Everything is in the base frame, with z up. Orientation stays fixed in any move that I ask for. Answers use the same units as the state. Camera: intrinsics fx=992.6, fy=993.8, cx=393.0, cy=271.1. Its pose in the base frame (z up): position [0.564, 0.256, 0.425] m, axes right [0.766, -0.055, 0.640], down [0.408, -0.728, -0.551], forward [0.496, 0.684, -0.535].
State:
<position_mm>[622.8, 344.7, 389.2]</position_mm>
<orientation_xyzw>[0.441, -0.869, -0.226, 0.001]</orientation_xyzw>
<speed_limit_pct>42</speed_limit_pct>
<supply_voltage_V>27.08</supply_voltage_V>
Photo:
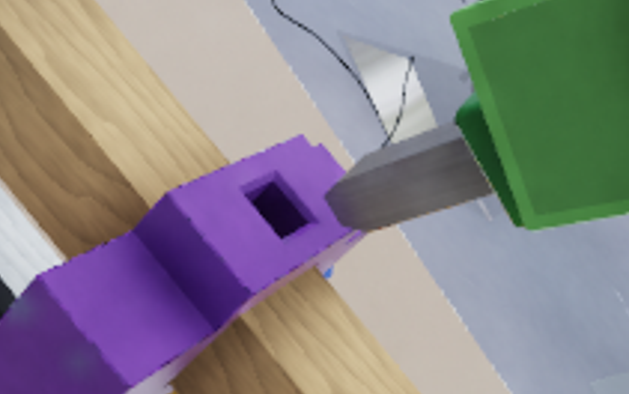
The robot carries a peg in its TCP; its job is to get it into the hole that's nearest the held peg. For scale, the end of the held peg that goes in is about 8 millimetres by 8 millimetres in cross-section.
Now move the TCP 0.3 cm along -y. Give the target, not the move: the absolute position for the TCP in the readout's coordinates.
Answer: [622.8, 341.7, 389.2]

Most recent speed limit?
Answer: 42%

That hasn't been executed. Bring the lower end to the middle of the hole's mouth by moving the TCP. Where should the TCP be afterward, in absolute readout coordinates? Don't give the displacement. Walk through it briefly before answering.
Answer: Now at [622.8, 344.7, 389.2]
Move by [-2.0, 8.1, -11.7]
x: 622.8 - 2.0 = 620.8
y: 344.7 + 8.1 = 352.8
z: 389.2 - 11.7 = 377.5
Final answer: [620.8, 352.8, 377.5]
